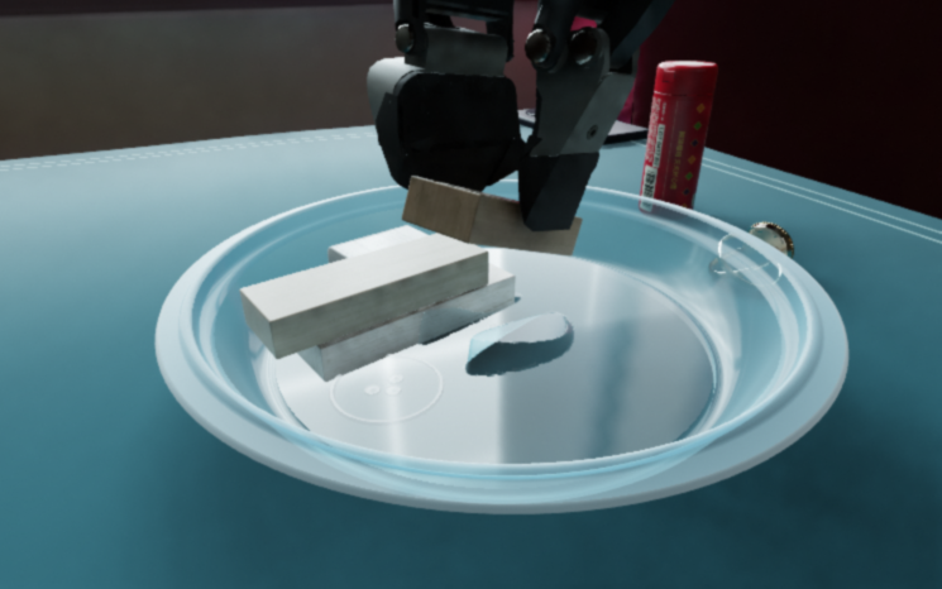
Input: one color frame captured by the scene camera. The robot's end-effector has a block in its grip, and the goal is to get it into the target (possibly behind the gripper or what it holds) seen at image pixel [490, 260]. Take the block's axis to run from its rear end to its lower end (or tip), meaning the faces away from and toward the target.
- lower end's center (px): (492, 239)
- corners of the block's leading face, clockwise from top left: (400, 220), (509, 236), (572, 257), (468, 244)
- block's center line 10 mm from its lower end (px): (500, 210)
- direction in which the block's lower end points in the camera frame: [-0.25, 0.95, 0.18]
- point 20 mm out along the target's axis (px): (491, 210)
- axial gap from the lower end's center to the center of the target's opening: 16.0 mm
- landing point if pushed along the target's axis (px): (491, 282)
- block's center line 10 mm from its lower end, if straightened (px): (492, 211)
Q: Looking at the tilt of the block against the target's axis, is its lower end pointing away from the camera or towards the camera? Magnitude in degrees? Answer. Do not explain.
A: 16.8° towards
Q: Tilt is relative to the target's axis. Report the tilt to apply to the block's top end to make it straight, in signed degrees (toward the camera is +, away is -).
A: +16.8°
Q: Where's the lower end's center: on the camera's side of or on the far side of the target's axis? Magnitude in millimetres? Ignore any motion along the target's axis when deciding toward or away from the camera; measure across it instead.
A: 18.7 mm to the camera's side
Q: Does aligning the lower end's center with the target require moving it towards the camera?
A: no
